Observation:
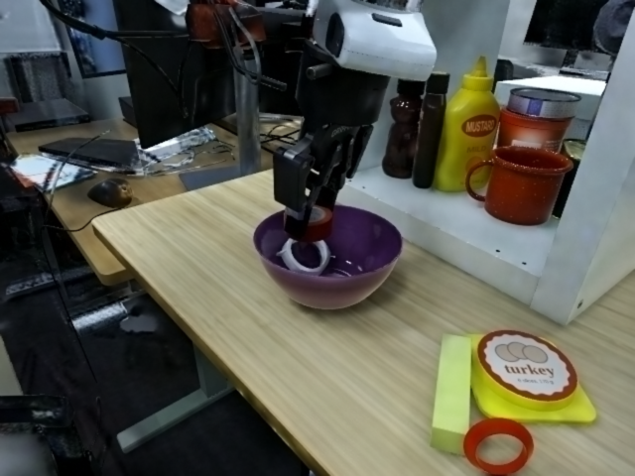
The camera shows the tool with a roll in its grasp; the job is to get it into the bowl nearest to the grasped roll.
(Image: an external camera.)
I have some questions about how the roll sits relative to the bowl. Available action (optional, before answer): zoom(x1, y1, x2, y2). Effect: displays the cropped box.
zoom(140, 30, 520, 410)
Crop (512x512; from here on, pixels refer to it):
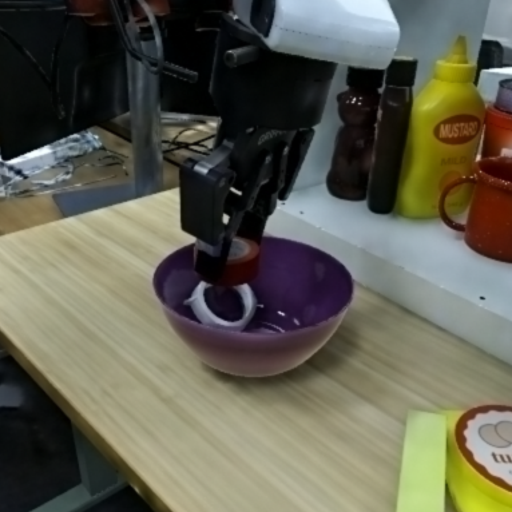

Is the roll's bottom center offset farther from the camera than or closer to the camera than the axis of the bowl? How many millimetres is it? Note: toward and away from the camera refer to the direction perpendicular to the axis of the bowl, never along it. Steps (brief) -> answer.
Bottom at (227, 270), bowl at (253, 276)
Gap along the axis ≈ 1.7 mm
Pushed straight in, it lands at (227, 272)
Its miss has a component of 3.7 px farther from the camera
Scale that way ≈ 0.62 px/mm
Offset = 3.7 / 0.62 = 6.0 mm
Answer: farther, 6.0 mm

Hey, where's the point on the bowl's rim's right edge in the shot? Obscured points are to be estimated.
(351, 280)

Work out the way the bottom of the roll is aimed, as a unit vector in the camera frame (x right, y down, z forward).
[-0.01, 0.87, 0.50]
